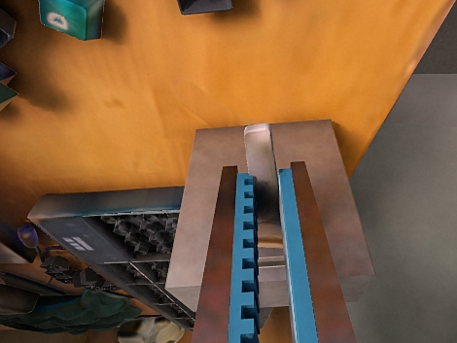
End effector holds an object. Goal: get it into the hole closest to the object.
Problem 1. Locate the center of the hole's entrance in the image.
(272, 261)

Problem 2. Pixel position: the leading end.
(271, 245)

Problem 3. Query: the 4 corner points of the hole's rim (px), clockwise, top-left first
(240, 259), (304, 255), (305, 264), (240, 268)

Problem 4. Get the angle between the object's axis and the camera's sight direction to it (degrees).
22 degrees

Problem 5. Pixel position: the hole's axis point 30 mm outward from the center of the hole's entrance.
(267, 222)

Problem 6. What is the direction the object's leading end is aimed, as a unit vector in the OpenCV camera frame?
[0.05, 0.63, 0.77]

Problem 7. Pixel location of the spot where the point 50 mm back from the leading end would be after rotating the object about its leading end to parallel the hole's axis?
(260, 155)

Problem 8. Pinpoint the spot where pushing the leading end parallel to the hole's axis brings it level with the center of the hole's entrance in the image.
(272, 247)

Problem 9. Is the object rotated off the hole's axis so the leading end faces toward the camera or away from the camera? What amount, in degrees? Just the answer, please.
Away, 1 degree

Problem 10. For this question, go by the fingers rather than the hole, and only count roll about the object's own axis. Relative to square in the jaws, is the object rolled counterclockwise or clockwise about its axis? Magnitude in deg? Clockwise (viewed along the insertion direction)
Clockwise, 6 degrees

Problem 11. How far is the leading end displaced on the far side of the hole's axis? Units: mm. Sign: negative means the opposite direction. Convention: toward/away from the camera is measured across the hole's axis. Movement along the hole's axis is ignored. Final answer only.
5.3

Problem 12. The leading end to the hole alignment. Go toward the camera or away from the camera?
Toward

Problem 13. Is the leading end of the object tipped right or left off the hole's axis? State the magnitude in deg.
Left, 1 degree

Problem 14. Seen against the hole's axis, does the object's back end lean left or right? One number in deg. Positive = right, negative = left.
1

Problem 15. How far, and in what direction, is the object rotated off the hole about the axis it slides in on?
6 degrees clockwise
